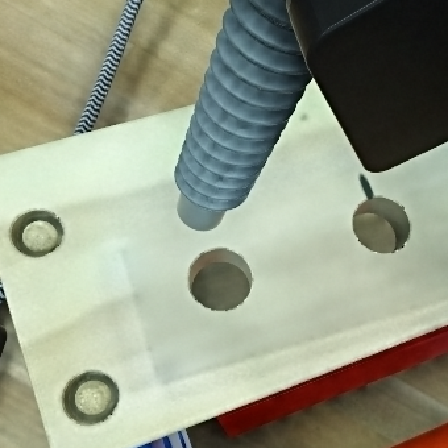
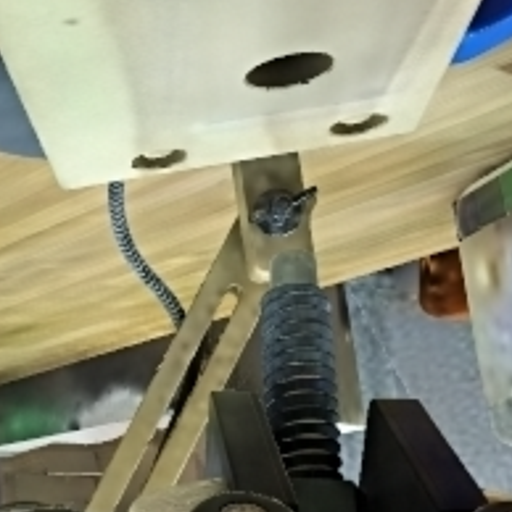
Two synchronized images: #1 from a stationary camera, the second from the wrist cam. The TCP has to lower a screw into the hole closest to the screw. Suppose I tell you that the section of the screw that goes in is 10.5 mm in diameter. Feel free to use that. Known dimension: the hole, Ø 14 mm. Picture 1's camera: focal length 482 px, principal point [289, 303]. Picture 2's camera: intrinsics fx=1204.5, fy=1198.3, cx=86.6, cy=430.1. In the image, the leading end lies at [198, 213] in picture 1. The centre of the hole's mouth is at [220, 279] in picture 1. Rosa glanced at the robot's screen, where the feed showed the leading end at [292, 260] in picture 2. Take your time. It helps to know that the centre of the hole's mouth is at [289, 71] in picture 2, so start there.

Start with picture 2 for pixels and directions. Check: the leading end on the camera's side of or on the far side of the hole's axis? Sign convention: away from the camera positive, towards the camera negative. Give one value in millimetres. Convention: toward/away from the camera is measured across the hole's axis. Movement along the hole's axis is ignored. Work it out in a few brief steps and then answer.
Picture 2: leading end at [292, 260], hole at [289, 71]
Picture 1: leading end at [198, 213], hole at [220, 279]
Let g be the gap along the axis, d the offset away from picture 2's camera, and s the offset to the right in picture 2
s ≈ -4.2 mm
In picture 2 it looks 28.7 mm out along the axis: 0.94 g + 0.35 d = 28.7
In picture 1 it looks -3.2 mm across the axis (right is positive): -0.91 d + 0.41 s = -3.2
Solving: g = 29.9 mm, d = 1.6 mm
Answer: +1.6
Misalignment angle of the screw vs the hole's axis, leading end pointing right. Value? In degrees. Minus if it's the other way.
+5
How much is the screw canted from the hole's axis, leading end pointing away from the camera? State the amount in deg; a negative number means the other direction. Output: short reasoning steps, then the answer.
If it were straight, the screw would be seen about 78° from end-on
It's seen about 57° from end-on
Its back end leans 78 - 57 = 21° towards the camera, so its leading end points away from the camera
Answer: +21
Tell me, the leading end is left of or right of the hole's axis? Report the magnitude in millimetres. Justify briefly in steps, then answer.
Leading end at [292, 260], hole at [289, 71]
Gap along the axis ≈ 30.1 mm
Pushed straight in, it lands at [264, 81]
Its miss has a component of 26.9 px left
Scale that way ≈ 6.35 px/mm
Offset = 26.9 / 6.35 = 4.2 mm
Answer: 4.2 mm left
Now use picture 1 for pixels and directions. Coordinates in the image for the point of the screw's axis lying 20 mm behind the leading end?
[237, 123]
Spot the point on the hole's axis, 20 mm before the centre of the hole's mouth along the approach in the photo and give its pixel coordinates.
[220, 251]
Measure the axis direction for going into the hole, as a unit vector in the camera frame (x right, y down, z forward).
[-0.13, 0.20, 0.97]
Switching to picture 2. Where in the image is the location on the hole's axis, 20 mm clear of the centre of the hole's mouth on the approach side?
[309, 192]
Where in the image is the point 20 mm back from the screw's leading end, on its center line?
[298, 371]
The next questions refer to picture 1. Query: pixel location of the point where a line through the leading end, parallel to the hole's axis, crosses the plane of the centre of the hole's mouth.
[205, 265]
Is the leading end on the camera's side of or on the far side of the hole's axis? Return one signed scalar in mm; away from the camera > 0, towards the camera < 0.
+3.4
